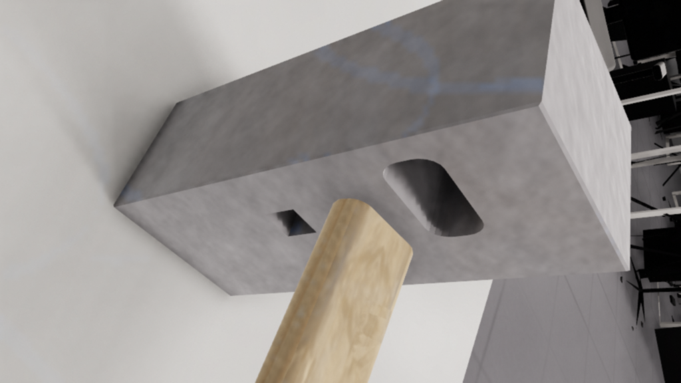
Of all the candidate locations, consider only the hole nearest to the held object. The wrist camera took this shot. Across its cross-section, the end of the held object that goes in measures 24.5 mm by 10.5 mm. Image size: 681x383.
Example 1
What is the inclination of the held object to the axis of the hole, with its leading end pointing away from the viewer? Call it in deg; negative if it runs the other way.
-7
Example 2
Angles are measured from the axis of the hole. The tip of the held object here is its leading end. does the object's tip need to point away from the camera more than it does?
yes
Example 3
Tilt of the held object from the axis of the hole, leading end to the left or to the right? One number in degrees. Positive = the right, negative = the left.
5
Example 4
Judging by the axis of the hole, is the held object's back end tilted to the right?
No
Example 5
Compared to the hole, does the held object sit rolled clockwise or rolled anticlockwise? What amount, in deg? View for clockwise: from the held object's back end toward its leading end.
Anticlockwise, 1°
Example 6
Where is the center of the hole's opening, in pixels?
x=434, y=200
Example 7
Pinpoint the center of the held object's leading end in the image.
x=375, y=225
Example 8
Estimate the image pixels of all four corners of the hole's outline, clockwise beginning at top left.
x=374, y=167, x=434, y=154, x=490, y=232, x=434, y=239
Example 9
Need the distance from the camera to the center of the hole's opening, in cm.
14.3 cm
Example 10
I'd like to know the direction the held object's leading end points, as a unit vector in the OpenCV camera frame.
[0.36, -0.82, 0.44]
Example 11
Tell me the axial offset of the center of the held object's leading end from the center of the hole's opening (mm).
10.5 mm
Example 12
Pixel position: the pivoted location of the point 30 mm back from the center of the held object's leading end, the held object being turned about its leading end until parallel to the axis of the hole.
x=339, y=346
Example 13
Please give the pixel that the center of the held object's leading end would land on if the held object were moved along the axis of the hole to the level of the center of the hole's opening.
x=386, y=190
